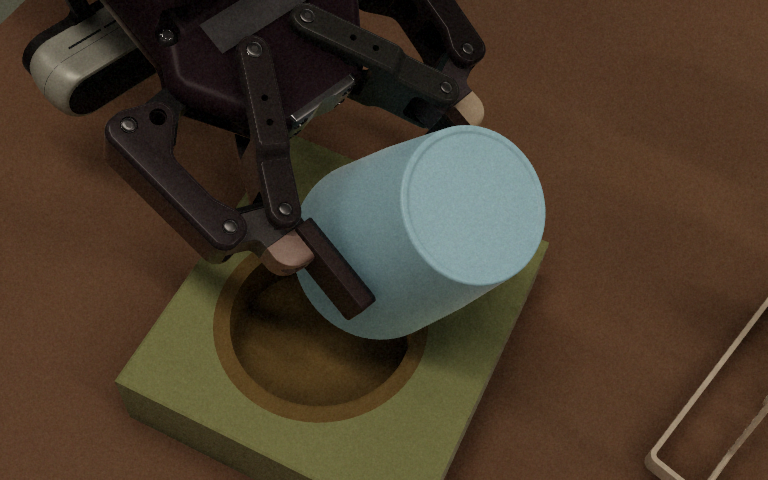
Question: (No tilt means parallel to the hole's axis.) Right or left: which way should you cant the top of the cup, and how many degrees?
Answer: Left, 20 degrees

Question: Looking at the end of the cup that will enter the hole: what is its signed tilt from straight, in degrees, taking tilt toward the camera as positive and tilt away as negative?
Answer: -20°

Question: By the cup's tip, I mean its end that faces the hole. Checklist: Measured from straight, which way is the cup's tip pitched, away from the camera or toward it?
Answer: The tip is pitched 20° away from the camera.

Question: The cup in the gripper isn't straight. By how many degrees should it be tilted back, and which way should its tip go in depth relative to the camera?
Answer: 20°, tip toward the camera

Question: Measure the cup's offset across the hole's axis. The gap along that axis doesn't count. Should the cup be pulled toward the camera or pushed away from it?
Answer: pulled

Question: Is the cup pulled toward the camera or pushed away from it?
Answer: pushed

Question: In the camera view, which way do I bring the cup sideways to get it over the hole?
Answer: To the left

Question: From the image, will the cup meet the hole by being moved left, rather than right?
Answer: Yes
